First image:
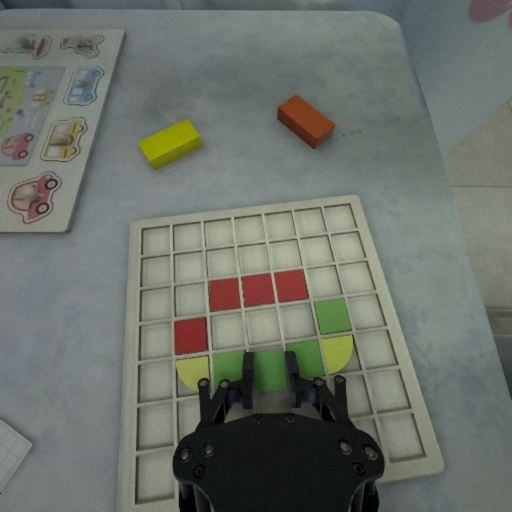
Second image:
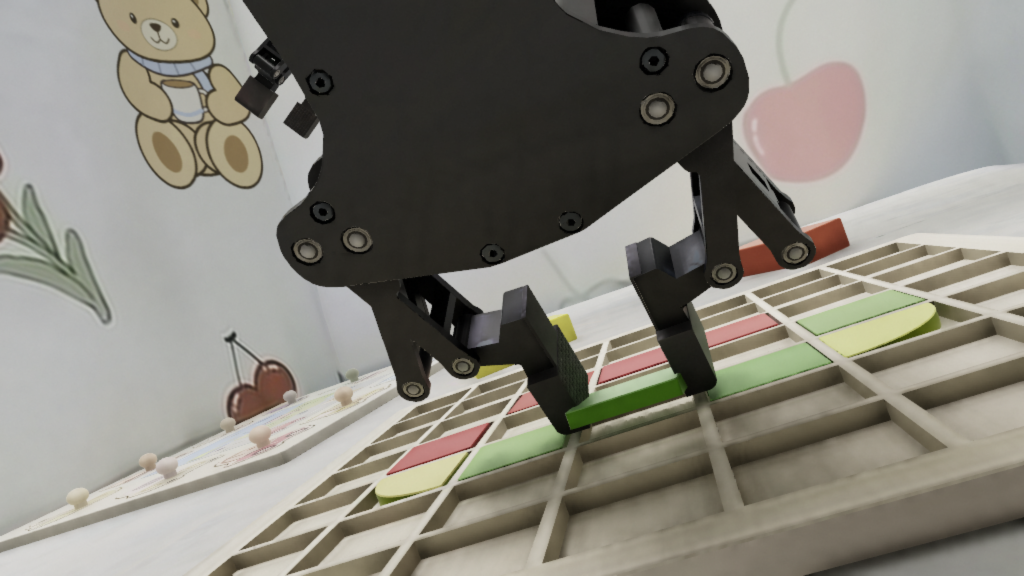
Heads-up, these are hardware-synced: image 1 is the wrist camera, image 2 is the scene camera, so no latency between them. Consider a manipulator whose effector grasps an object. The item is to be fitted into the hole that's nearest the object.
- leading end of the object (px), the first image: (269, 369)
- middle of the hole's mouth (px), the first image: (268, 365)
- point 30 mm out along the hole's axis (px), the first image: (270, 373)
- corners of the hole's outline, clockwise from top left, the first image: (249, 349), (282, 344), (288, 381), (253, 386)
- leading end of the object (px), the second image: (634, 401)
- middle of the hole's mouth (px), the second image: (636, 410)
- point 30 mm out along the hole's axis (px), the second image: (592, 289)
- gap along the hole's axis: 2.6 mm
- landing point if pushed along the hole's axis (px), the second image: (638, 412)
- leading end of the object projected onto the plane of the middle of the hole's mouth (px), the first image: (269, 369)
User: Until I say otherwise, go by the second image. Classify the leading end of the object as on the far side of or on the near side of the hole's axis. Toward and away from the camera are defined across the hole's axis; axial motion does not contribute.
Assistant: near side
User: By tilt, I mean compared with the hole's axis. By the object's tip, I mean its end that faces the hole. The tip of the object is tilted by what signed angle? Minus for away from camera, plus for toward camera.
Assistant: +6°
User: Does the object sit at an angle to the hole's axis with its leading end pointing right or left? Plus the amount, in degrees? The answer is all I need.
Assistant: 0°
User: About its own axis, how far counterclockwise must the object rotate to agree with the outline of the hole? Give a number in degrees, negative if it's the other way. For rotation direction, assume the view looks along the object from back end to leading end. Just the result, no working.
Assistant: 7
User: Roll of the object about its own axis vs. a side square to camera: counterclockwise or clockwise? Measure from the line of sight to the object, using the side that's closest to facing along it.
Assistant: clockwise
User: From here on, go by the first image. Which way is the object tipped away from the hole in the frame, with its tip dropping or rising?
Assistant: dropping
